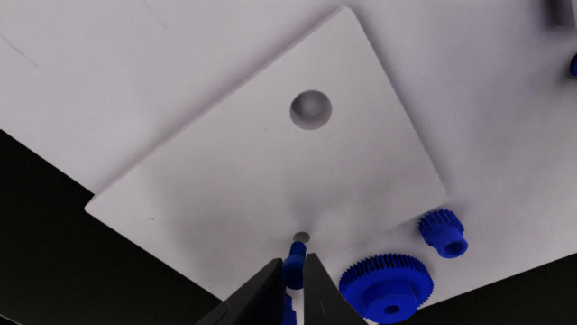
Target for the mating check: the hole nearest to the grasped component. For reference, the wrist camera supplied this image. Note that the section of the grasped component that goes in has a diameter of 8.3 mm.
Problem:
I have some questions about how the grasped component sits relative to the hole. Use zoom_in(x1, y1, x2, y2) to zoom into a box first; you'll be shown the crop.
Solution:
zoom_in(240, 200, 350, 310)
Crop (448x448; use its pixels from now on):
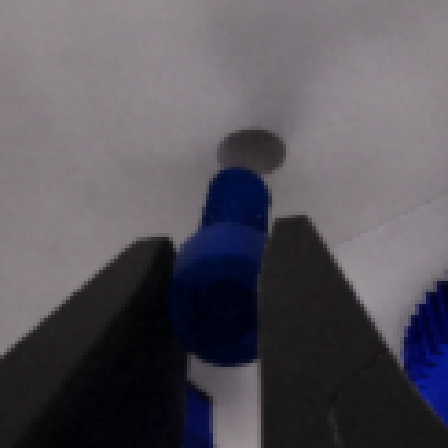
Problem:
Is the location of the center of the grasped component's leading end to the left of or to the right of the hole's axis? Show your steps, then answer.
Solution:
Leading end at (238, 196), hole at (251, 155)
Gap along the axis ≈ 6.6 mm
Pushed straight in, it lands at (236, 156)
Its miss has a component of 15.2 px to the left
Scale that way ≈ 7.46 px/mm
Offset = 15.2 / 7.46 = 2.0 mm
Answer: left
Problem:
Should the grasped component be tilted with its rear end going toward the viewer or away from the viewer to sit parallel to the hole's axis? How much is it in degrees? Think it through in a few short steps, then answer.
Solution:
If it were straight, the grasped component would be seen about 50° from end-on
It's seen about 24° from end-on
Its rear end leans 50 - 24 = 26° toward the viewer, so its leading end points away from the viewer
Answer: away, 26°
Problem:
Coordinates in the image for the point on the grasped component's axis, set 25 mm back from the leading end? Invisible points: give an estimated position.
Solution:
(226, 296)
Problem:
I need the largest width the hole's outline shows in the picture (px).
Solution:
68 px
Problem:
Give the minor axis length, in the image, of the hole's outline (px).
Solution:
48 px
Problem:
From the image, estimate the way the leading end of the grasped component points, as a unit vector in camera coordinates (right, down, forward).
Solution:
[0.09, -0.13, 0.99]
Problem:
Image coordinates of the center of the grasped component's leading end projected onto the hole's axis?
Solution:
(254, 194)
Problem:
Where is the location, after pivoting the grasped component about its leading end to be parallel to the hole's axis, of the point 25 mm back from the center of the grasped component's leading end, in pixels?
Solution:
(250, 378)
